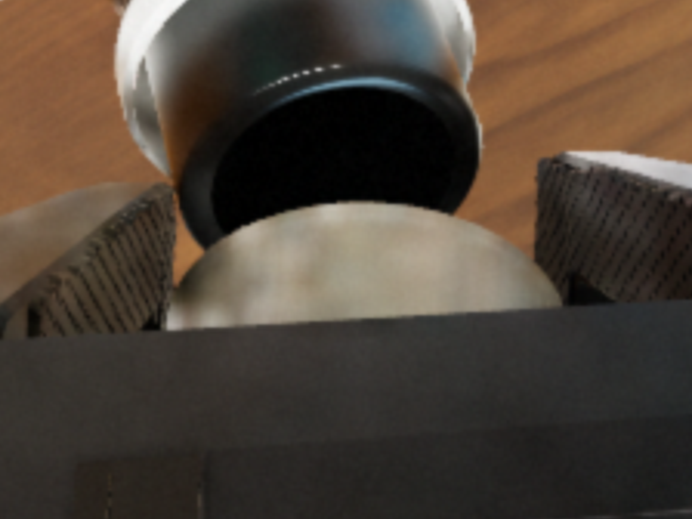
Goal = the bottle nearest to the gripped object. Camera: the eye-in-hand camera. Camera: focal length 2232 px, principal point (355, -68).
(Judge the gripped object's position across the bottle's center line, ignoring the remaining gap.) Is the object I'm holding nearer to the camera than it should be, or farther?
It's farther than it should be.

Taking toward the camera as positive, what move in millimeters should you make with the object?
4.6 mm

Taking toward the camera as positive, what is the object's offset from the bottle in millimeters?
-4.6 mm

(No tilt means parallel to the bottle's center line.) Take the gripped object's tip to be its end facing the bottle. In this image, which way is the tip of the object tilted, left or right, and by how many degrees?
Right, 15 degrees

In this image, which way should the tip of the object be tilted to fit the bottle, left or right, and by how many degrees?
Left, 15 degrees

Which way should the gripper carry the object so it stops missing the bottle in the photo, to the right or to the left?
It should carry it to the right.

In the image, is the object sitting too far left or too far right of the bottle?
Left

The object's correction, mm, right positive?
1.0 mm
